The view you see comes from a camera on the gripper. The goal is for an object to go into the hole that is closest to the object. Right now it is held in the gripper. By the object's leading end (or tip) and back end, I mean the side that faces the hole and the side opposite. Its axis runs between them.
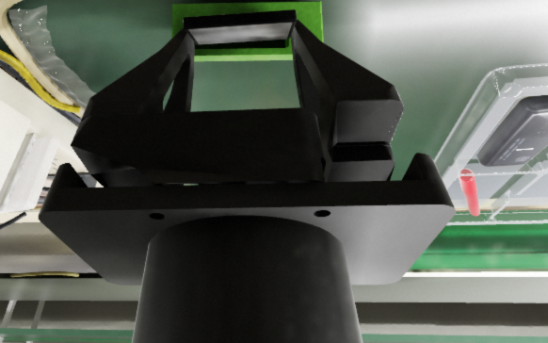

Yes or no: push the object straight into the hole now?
No. Swing the object's back end 3 degrees right and 4 degrees down in the image, pivoting on its leading end. Roll it 2 degrees clockwise, as seen from its back end. Move the object 2 mm left and 1 mm down in the image. Then slide it straight in.

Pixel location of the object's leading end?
[242, 37]

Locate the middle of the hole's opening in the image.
[239, 40]

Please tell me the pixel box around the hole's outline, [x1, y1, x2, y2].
[189, 32, 289, 49]

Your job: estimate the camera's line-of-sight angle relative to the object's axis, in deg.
14

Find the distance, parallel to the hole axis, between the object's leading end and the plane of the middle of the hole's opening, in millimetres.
Hard to tell from nearly end-on: probably 0 to 10 mm. A side view would settle it.

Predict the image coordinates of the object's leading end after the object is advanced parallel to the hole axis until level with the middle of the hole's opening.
[242, 38]

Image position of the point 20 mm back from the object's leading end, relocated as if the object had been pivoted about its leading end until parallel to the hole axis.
[243, 29]
